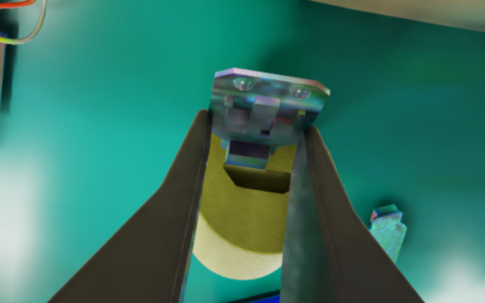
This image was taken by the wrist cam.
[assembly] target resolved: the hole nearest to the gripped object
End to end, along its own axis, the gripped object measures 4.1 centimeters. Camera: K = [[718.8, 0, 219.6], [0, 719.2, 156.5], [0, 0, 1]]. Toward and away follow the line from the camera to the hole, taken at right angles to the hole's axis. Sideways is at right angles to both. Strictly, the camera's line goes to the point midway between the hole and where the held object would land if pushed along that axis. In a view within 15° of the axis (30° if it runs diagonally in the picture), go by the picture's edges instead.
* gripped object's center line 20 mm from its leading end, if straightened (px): (258,128)

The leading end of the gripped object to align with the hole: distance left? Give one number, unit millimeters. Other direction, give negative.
-6.6

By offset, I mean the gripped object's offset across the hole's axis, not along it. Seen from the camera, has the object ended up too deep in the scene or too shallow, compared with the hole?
Too shallow

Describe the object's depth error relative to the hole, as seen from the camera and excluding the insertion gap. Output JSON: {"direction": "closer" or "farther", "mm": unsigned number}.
{"direction": "closer", "mm": 3.6}
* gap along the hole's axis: 19.1 mm
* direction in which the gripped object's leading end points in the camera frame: [-0.09, 0.31, 0.95]
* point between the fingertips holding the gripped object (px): (255,141)

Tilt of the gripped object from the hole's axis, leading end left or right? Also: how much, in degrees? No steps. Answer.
1° right
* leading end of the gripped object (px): (245,157)
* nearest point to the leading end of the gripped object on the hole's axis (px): (278,158)
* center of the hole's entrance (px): (265,180)
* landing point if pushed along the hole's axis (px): (235,180)
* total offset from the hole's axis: 7.5 mm
